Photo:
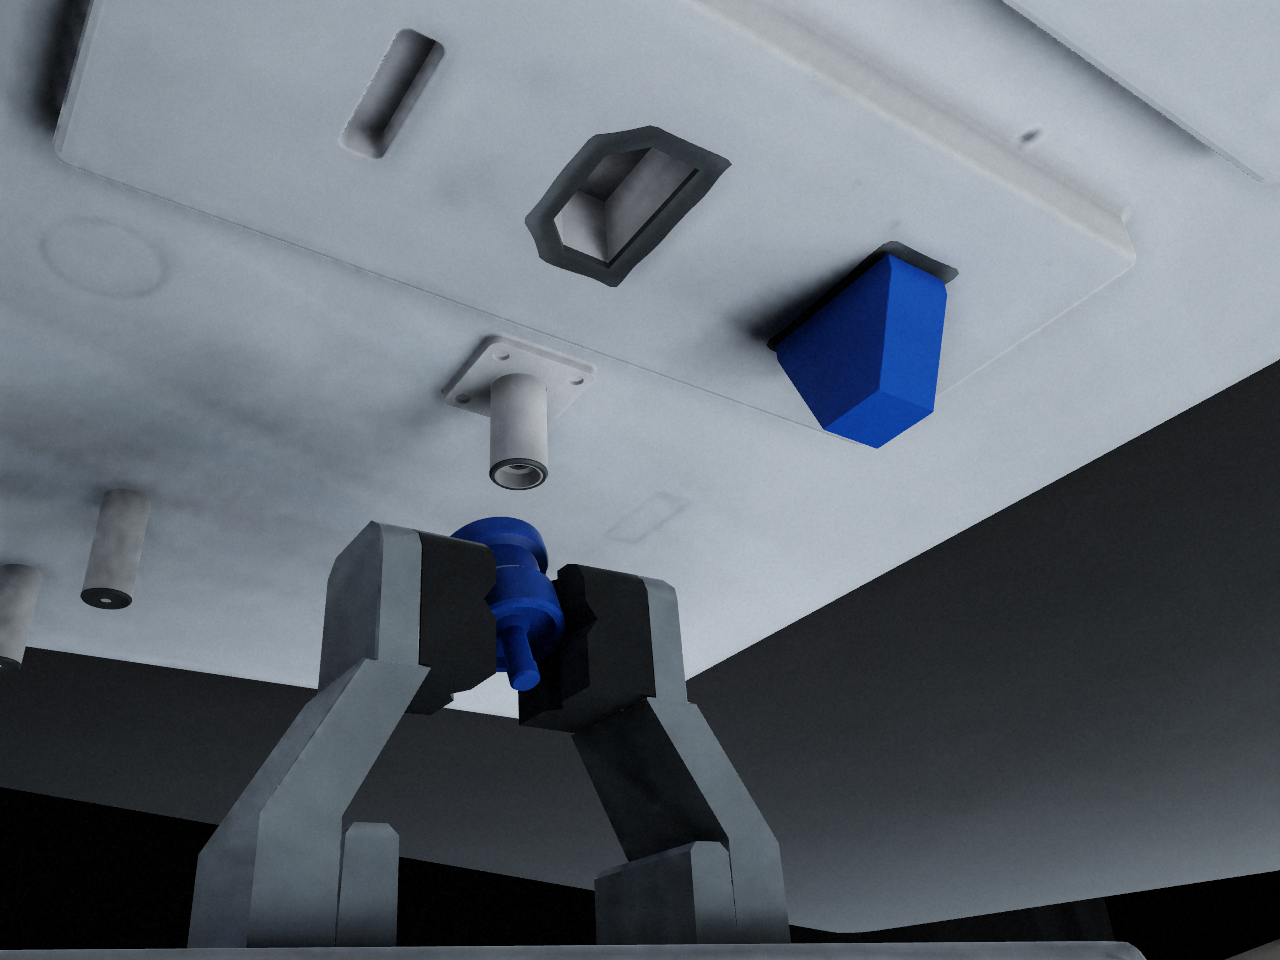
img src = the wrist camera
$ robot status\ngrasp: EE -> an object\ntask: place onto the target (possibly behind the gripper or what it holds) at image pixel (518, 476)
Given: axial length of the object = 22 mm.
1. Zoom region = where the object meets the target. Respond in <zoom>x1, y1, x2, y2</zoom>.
<zoom>350, 360, 770, 780</zoom>
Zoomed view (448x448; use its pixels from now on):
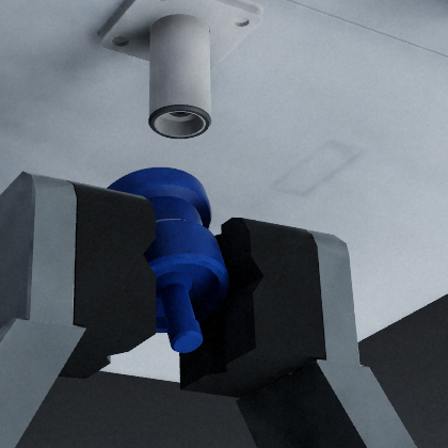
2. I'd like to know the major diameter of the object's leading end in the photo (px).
118 px
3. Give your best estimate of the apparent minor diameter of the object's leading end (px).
82 px
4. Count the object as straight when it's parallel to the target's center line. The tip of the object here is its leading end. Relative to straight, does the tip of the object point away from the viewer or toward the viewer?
away
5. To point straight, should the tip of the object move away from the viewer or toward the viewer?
toward
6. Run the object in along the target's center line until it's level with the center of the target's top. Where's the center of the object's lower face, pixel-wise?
[151, 112]
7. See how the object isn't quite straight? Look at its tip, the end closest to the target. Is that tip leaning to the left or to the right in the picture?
Left
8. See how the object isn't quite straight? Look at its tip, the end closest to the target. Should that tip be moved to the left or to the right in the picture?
Right
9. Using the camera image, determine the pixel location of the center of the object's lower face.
[149, 208]
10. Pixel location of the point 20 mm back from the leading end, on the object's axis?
[183, 329]
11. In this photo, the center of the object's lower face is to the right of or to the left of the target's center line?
Left
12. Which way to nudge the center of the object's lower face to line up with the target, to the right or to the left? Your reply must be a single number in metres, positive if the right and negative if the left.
0.0038
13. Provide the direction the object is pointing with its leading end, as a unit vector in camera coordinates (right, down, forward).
[-0.29, -0.64, 0.72]
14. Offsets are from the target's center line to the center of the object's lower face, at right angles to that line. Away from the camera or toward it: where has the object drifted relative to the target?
Toward it
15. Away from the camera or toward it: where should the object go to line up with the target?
Away from it
